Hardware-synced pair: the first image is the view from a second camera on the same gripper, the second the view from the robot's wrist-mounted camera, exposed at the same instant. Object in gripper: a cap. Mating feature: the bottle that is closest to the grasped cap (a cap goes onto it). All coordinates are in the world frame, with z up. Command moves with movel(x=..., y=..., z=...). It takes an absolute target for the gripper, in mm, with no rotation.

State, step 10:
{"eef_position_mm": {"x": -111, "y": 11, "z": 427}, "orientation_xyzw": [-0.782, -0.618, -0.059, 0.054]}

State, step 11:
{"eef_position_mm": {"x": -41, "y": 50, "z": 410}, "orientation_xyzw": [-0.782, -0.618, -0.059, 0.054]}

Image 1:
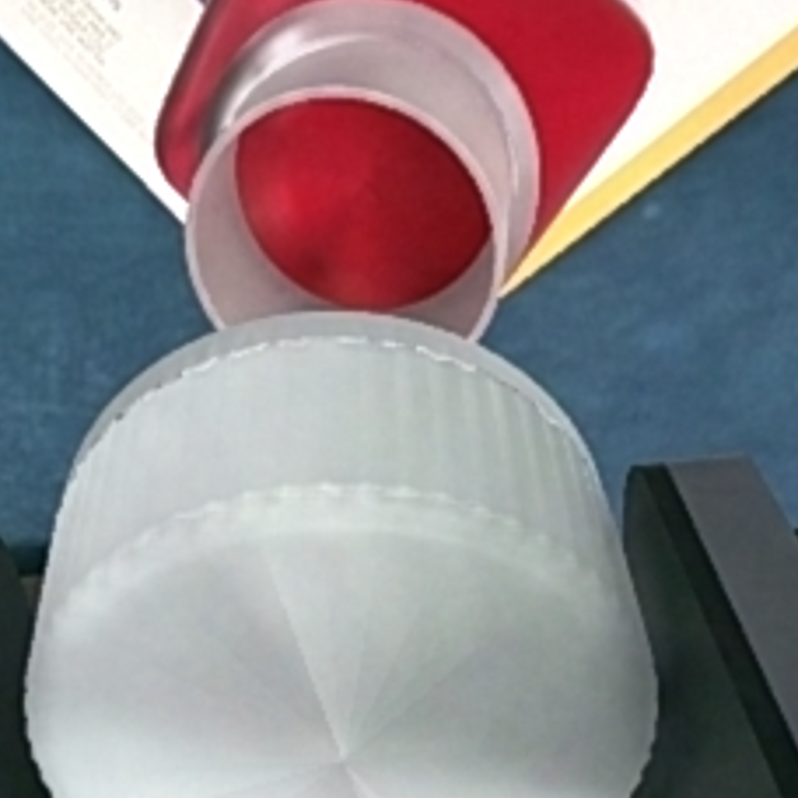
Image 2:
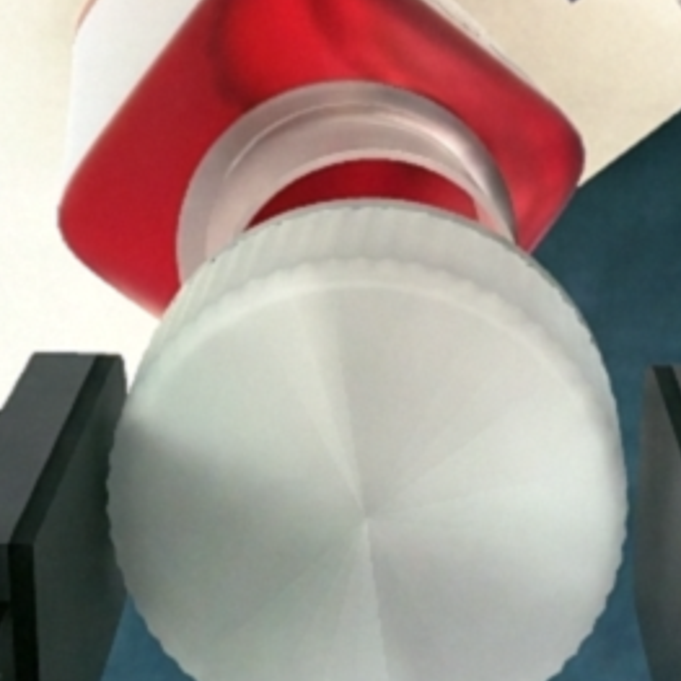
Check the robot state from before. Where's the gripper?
{"x": -41, "y": 50, "z": 410}
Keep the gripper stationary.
movel(x=-41, y=50, z=410)
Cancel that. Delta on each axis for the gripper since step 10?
{"x": 70, "y": 39, "z": -17}
